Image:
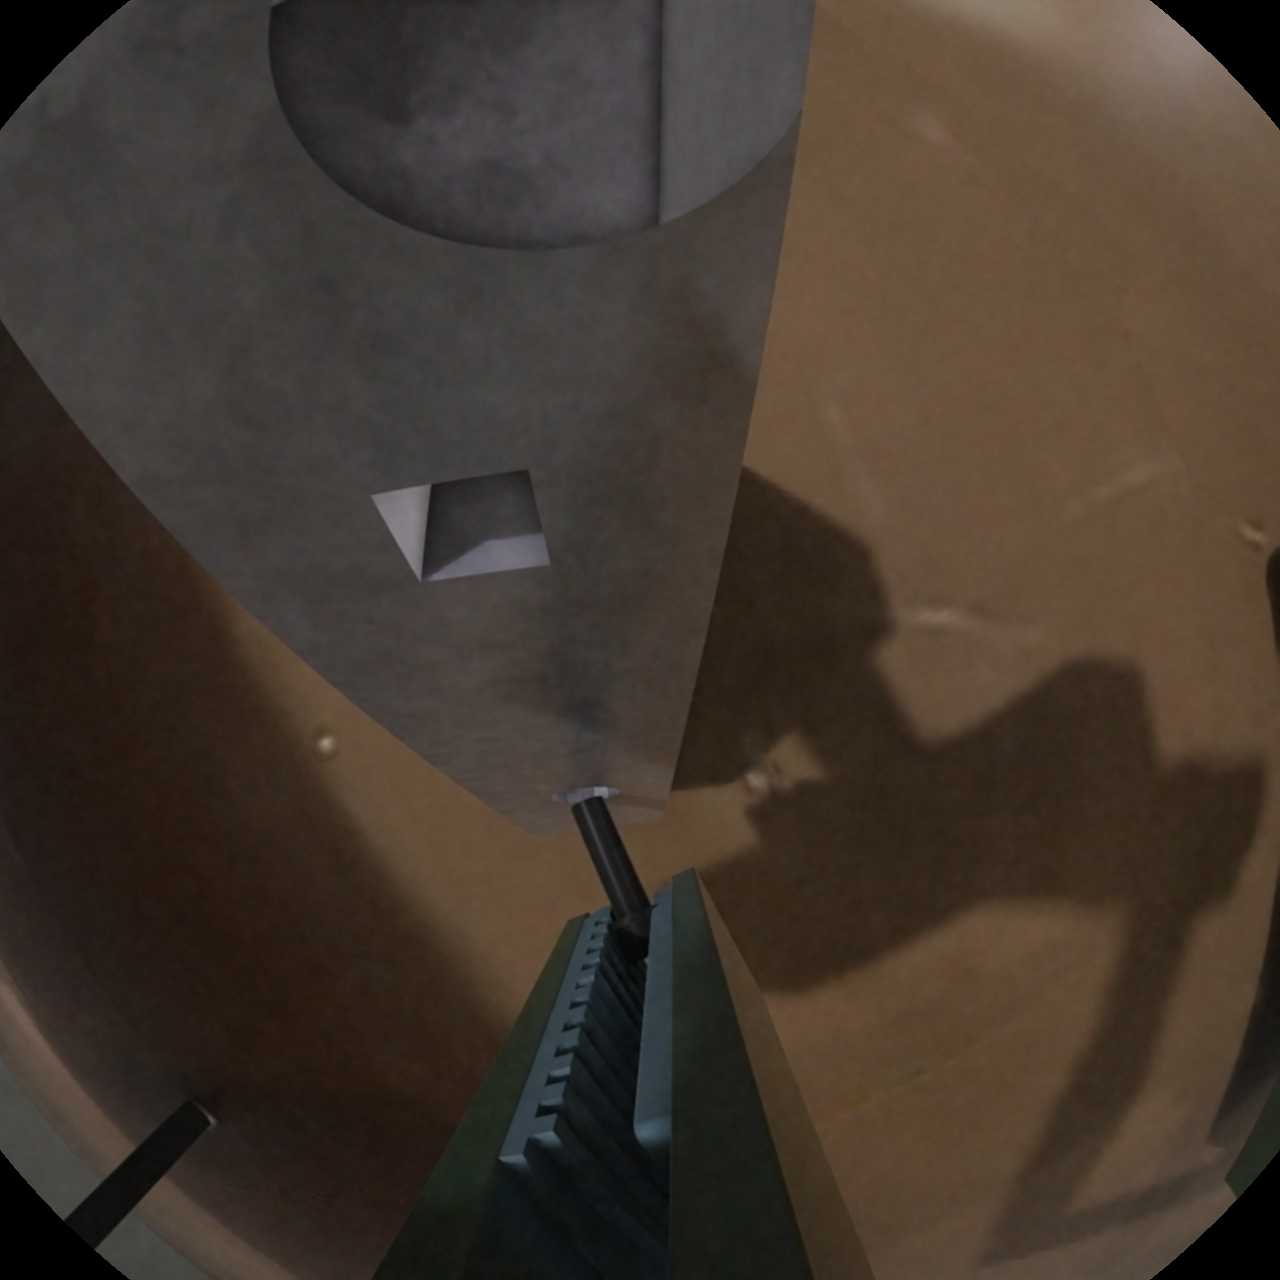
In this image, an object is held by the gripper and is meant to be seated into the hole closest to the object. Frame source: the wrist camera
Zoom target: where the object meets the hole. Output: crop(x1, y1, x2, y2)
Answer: crop(460, 710, 760, 1010)
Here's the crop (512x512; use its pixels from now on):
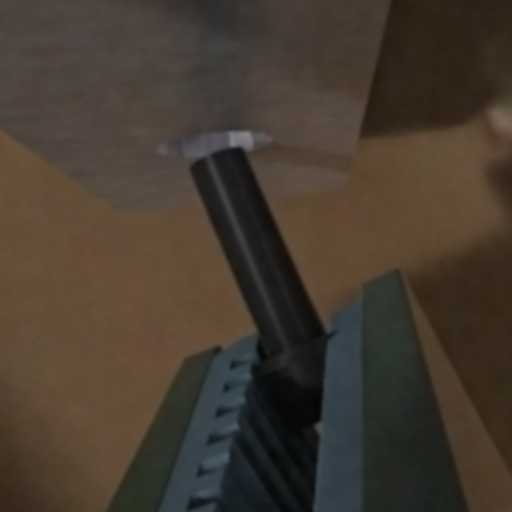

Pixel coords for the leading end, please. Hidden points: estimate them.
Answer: (216, 159)

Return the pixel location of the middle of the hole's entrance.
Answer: (214, 145)

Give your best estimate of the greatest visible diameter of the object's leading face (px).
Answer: 60 px

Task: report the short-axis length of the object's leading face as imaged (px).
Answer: 15 px

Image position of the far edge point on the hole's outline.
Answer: (215, 156)

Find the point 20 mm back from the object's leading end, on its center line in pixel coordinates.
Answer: (315, 382)

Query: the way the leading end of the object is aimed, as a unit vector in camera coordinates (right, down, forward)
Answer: [-0.40, -0.79, 0.46]

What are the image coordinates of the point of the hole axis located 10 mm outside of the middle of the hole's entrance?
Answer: (227, 261)

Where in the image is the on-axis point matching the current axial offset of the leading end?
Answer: (216, 163)

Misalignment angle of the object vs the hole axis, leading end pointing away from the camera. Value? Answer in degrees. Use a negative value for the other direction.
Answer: 4.2

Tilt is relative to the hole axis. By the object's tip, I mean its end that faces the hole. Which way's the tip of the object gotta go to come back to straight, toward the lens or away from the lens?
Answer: Toward

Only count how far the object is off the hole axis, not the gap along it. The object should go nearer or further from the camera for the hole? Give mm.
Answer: Further, 2 mm.

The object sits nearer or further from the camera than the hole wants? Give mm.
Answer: Nearer, 2 mm.

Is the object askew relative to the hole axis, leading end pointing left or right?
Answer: Left

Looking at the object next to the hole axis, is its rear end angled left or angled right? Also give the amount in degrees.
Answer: Right, 16.0°

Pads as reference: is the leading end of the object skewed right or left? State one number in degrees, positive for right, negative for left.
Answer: -0.8

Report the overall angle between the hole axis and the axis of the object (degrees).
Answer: 16.5°

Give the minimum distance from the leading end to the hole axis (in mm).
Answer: 2 mm
